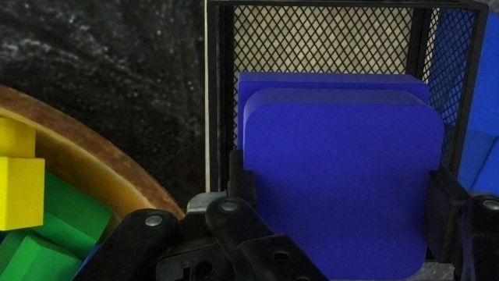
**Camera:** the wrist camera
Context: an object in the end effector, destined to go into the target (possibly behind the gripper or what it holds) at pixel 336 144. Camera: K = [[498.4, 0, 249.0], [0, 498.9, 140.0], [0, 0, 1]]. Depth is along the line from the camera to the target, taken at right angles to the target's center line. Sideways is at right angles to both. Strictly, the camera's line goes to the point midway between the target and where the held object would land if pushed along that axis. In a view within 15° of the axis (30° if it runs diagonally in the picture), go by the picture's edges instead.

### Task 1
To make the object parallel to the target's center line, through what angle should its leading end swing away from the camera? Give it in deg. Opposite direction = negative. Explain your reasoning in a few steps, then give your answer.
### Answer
If it were straight, the object would be seen about 24° from end-on
It's seen about 22° from end-on
Its back end leans 24 - 22 = 2° toward the camera, so its leading end points away from the camera
Answer: -2
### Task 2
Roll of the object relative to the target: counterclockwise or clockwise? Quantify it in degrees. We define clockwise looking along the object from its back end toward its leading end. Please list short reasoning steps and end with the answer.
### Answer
Across its leading end, its midline runs from [236, 154] to [401, 156]
Matched to the target, that would run from [236, 154] to [401, 155]
So it's rolled about 1° clockwise
Answer: clockwise, 1°
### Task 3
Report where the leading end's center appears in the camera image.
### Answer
[319, 155]
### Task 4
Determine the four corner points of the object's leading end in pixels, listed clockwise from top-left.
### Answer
[238, 71], [411, 74], [392, 229], [235, 228]
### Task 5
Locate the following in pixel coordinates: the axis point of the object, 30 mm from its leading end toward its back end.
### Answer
[334, 186]
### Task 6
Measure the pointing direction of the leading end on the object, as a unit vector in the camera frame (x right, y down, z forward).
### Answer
[-0.03, -0.31, 0.95]
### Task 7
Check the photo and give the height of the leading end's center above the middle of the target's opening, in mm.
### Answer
5.0 mm
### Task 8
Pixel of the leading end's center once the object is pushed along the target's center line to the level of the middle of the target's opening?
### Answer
[318, 150]
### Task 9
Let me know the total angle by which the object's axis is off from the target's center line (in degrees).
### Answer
4°
